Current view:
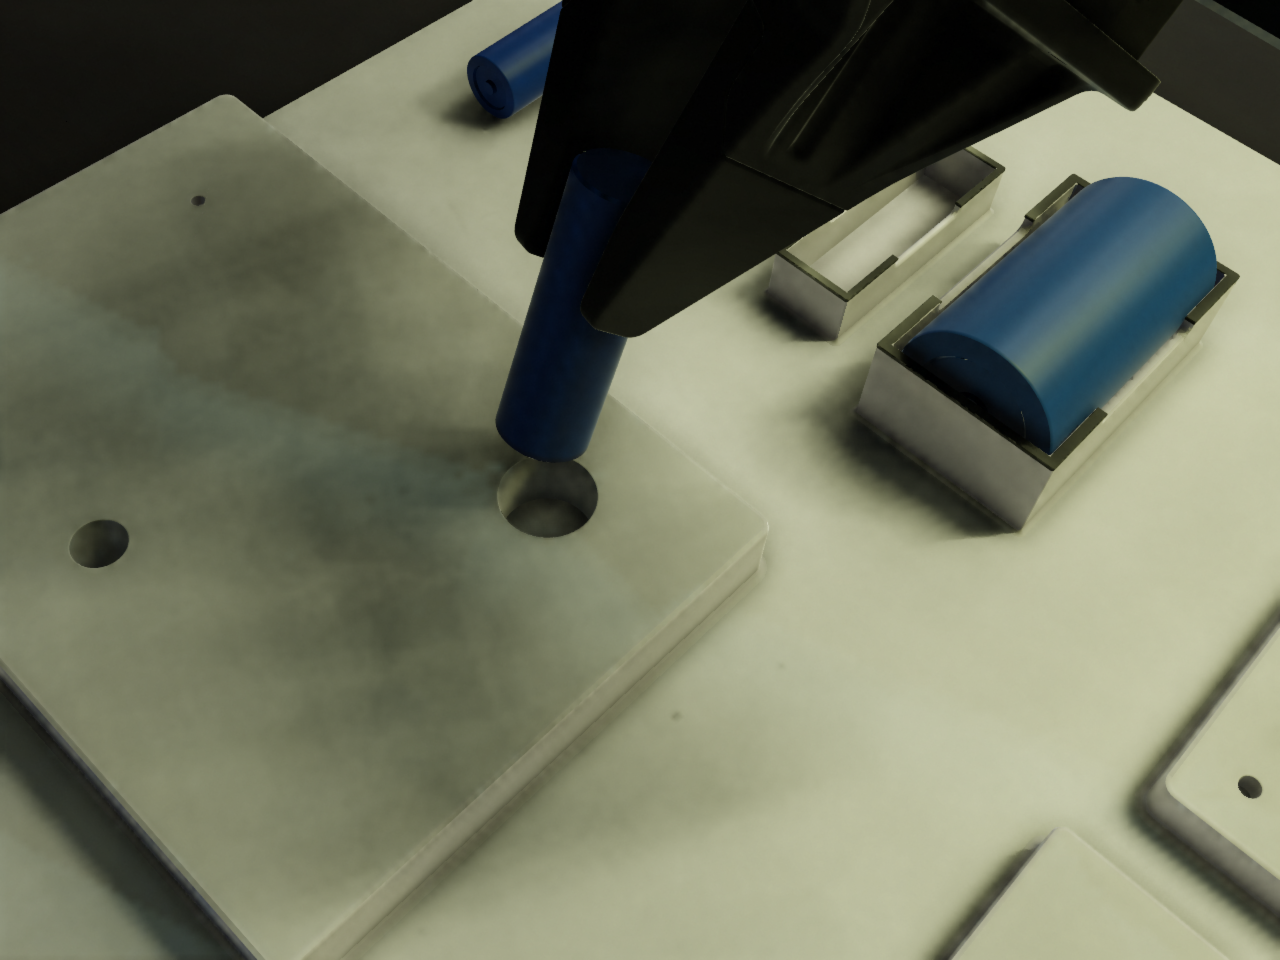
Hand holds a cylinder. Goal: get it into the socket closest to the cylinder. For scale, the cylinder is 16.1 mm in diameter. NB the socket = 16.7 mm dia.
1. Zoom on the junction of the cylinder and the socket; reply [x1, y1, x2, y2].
[290, 230, 780, 720]
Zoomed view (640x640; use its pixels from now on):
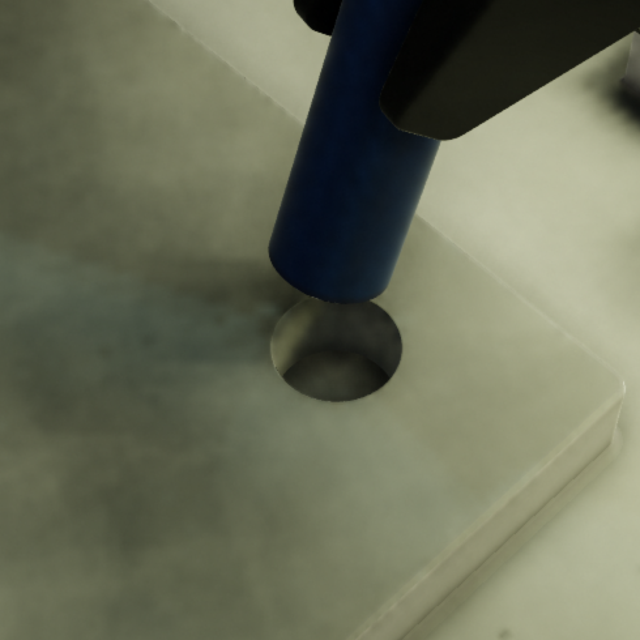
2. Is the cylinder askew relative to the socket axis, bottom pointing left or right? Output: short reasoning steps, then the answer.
Bottom at [329, 263]
30 mm back along its center line: [393, 71]
If it were straight, that would be at [330, 106]
The difference has a component of 62.8 px right
At about 8.7 px/mm, that's 62.8 / 8.7 = 7.2 mm
Its rear end leans asin(7.2 / 30) = 14° that way, so its bottom points left
Answer: Left
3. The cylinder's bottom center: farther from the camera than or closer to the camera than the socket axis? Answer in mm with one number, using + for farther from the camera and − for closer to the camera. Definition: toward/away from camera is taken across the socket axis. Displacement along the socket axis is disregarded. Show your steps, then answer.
Bottom at [329, 263], socket at [336, 345]
Gap along the axis ≈ 9.6 mm
Pushed straight in, it lands at [328, 306]
Its miss has a component of 38.7 px farther from the camera
Scale that way ≈ 6.3 px/mm
Offset = 38.7 / 6.3 = 6.1 mm
Answer: 6.1
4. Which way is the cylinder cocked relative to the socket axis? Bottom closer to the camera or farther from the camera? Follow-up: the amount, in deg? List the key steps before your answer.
Bottom at [329, 263]
30 mm back along its center line: [393, 71]
If it were straight, that would be at [330, 106]
The difference has a component of 46.1 px farther from the camera
At about 6.5 px/mm, that's 46.1 / 6.5 = 7.1 mm
Its rear end leans asin(7.1 / 30) = 14° that way, so its bottom points closer to the camera
Answer: Closer, 14 deg
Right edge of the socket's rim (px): [401, 346]
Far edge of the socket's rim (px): [337, 292]
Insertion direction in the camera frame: [-0.06, 0.57, 0.82]
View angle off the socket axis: 34 deg
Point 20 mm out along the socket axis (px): [337, 253]
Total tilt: 20 deg
